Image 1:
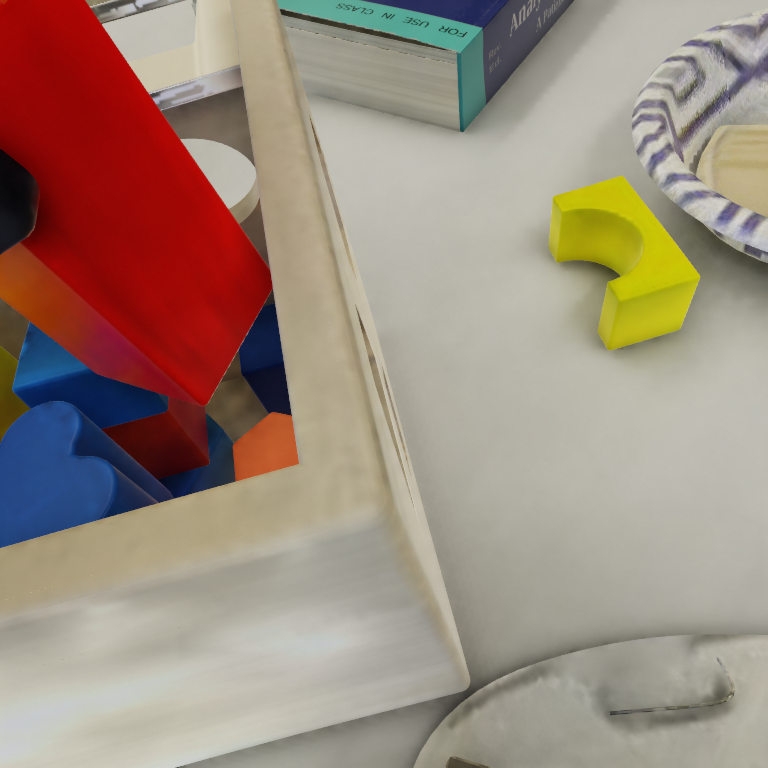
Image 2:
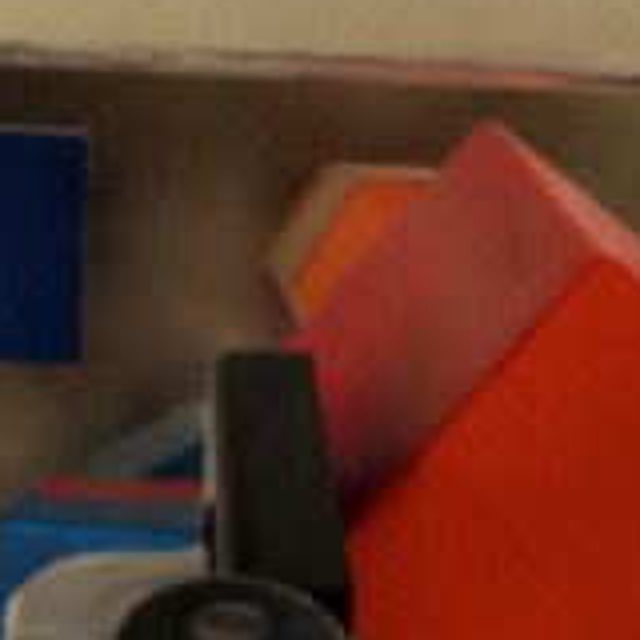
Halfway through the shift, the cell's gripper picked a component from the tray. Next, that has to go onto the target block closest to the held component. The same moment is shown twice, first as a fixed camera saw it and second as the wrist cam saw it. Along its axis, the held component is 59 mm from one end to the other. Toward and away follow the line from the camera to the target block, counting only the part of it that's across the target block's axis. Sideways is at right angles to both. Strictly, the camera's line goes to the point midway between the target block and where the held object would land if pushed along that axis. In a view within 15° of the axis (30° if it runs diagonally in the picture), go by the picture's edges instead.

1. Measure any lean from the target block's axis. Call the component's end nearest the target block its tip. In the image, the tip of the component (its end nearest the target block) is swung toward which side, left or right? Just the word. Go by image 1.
right
